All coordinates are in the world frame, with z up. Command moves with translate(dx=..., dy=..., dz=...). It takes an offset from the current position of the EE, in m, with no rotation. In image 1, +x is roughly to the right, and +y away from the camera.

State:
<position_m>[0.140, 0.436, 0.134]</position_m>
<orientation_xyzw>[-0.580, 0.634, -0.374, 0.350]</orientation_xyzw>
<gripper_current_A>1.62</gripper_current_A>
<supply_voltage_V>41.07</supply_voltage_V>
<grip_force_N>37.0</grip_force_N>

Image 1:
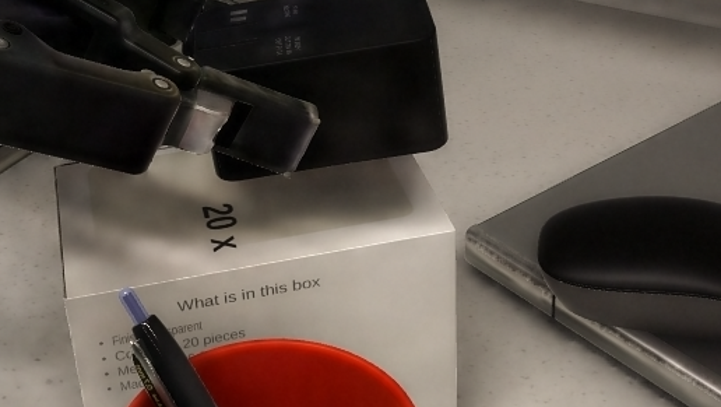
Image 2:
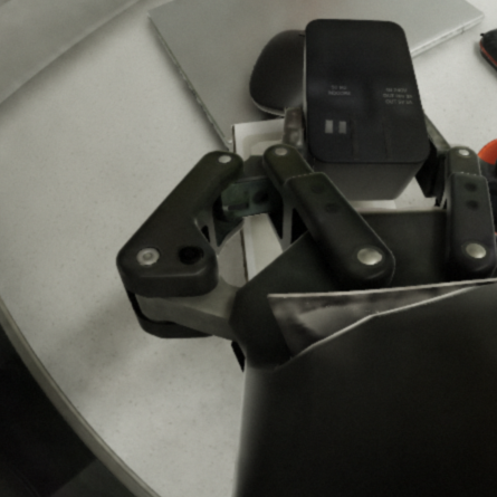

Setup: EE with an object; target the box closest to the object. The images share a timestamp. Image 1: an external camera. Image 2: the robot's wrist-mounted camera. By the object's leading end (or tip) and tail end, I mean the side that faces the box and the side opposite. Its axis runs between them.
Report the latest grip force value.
37.0 N
